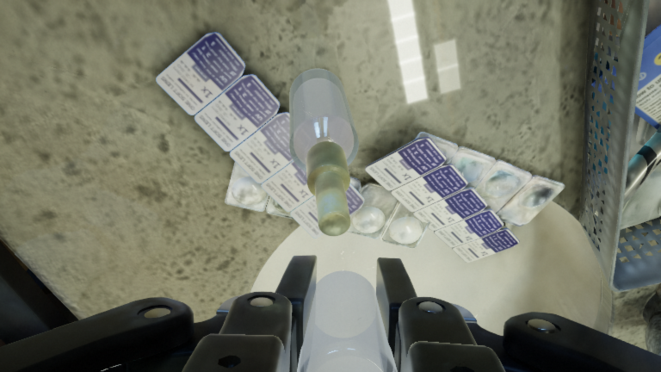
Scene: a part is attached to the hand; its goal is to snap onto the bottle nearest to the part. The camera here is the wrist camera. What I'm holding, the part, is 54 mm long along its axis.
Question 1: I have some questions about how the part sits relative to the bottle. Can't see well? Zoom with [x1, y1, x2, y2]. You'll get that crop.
[200, 92, 480, 372]
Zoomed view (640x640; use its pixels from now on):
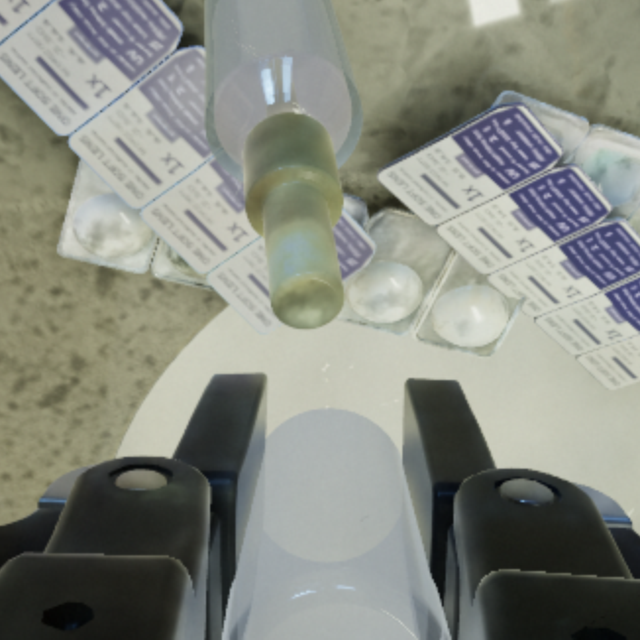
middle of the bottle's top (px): (308, 304)
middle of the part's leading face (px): (327, 485)
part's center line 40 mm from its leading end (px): (332, 614)
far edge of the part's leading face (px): (336, 563)
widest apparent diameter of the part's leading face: 157 px
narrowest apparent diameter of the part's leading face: 153 px
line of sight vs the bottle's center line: 39 degrees
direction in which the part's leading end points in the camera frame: [0.02, -0.03, 1.00]
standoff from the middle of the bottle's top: 3.3 cm
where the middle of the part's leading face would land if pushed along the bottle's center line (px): (308, 328)
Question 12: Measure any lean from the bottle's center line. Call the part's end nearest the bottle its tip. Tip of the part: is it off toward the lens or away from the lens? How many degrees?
Away from the lens, 32°
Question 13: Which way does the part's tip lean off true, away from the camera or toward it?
Away
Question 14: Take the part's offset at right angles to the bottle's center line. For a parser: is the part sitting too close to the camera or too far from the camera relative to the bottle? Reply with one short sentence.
It is too far from the camera.
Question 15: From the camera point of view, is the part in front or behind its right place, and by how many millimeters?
Behind, 5 mm
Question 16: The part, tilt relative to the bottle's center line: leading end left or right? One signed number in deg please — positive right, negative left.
1
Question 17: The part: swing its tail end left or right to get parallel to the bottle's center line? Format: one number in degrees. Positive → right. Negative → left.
1
